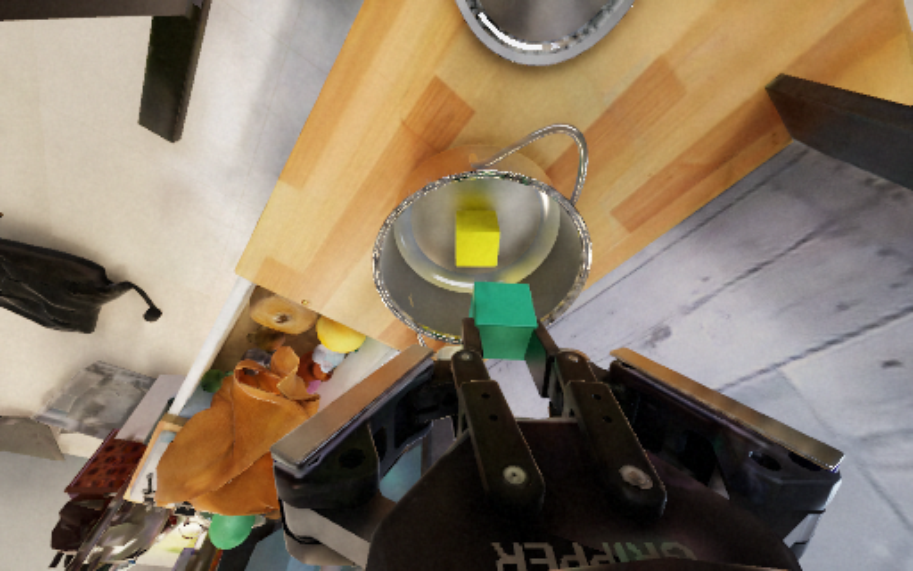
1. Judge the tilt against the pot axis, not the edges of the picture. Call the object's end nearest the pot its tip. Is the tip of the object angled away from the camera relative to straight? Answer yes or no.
no

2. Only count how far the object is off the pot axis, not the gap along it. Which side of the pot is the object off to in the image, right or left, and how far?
Right, 8 mm

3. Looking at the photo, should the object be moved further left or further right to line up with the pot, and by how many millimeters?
Further left, 8 mm

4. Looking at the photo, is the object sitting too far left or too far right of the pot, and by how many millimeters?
Too far right, 8 mm
